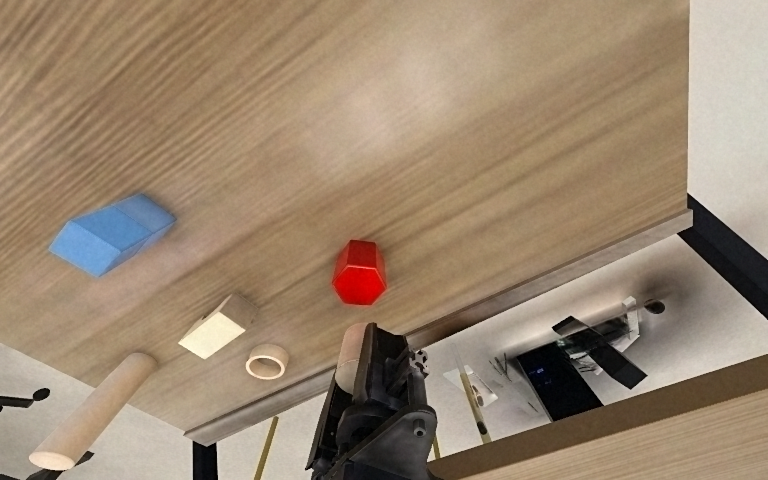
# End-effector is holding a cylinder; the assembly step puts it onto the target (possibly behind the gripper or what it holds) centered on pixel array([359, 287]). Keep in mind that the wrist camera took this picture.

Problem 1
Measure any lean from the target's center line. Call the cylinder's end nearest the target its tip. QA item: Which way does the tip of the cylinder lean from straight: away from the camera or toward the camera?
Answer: The tip leans 4° away from the camera.

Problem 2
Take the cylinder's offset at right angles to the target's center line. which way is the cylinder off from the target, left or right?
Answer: right

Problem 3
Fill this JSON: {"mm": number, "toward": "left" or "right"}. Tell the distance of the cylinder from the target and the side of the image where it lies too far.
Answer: {"mm": 6.2, "toward": "right"}

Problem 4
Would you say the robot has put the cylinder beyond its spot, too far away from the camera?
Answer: Yes

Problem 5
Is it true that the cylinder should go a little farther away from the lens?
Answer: No

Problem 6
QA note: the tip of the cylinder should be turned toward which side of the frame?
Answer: Left

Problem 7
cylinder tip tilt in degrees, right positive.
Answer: 4
